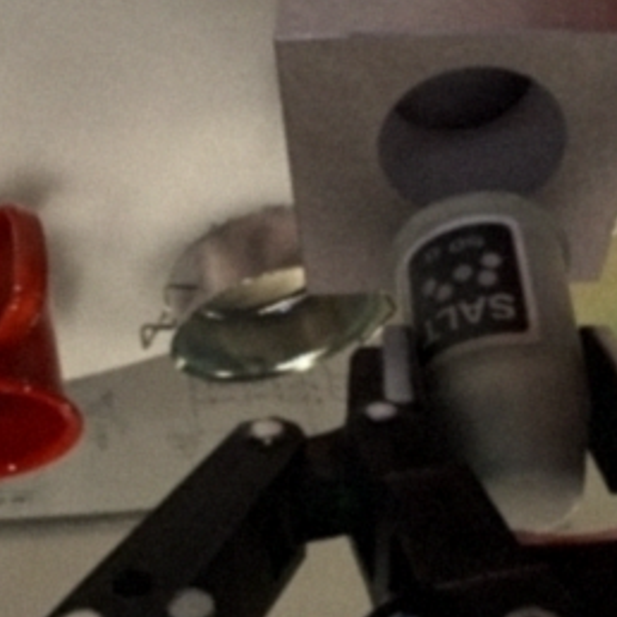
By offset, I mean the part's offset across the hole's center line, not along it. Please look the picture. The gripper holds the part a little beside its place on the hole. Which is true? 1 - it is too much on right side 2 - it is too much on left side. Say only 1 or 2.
2
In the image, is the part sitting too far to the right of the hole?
No
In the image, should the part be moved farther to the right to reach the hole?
Yes
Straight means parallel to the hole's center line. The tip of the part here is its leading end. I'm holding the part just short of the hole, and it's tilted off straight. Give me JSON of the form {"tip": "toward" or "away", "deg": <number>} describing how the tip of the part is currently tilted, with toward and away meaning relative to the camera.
{"tip": "away", "deg": 5}
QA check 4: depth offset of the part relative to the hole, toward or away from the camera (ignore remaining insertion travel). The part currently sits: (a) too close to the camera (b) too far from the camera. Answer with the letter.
b
